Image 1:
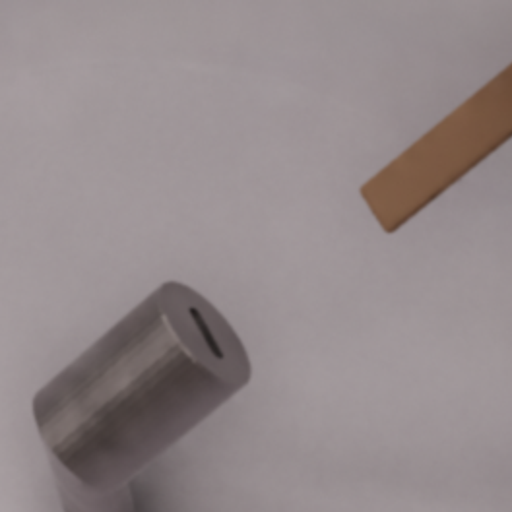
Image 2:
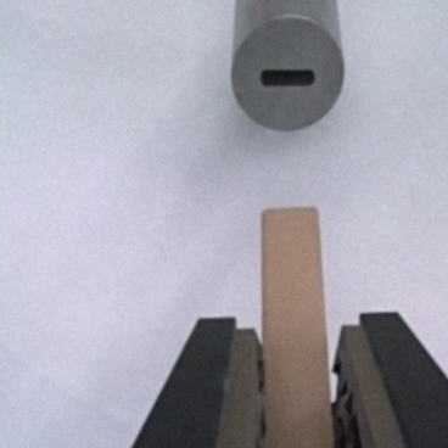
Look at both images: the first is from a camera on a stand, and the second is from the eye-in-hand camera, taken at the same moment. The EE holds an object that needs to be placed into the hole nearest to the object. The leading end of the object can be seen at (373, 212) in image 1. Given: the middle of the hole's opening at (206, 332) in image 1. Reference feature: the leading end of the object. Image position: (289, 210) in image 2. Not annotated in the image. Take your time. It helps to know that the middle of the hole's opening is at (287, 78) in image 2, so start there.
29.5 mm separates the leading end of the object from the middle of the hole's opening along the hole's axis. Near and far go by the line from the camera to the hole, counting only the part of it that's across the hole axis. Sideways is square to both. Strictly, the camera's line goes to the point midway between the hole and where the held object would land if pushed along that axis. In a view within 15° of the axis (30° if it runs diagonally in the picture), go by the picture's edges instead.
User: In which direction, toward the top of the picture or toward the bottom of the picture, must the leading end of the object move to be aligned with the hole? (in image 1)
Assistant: up
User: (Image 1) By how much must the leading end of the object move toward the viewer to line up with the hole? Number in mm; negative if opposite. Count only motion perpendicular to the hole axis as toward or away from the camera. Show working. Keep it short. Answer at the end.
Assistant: Image 1: leading end at (373, 212), hole at (206, 332)
Image 2: leading end at (289, 210), hole at (287, 78)
Let g be the gap along the axis, d the offset away from image 1's camera, and s the offset downward in image 1
s ≈ 2.2 mm
In image 1 it looks 29.0 mm out along the axis: 0.93 g + 0.38 d = 29.0
In image 2 it looks 17.5 mm out along the axis: 0.44 g + 0.82 d + 0.37 s = 17.5
Solving: g = 29.3 mm, d = 4.6 mm
=> +4.6
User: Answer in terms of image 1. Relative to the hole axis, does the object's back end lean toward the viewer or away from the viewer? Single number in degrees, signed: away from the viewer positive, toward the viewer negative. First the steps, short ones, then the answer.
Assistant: If it were straight, the object would be seen about 72° from end-on
It's seen about 75° from end-on
Its back end leans 75 - 72 = 3° away from the viewer, so its leading end points toward the viewer
=> +3
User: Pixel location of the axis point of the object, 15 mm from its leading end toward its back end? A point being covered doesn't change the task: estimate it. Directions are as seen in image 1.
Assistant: (454, 146)
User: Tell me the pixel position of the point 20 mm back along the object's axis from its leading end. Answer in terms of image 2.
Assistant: (293, 307)
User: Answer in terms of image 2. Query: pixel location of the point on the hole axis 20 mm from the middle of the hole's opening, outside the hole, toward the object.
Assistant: (289, 144)
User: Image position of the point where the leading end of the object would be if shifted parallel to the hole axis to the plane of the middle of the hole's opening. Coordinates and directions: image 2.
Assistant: (286, 106)
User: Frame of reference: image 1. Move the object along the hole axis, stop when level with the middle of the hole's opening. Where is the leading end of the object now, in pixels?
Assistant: (224, 337)
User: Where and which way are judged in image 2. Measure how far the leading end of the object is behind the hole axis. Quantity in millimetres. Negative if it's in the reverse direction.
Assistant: +4.9
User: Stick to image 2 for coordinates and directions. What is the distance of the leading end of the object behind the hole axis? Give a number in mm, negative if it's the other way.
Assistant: +4.9
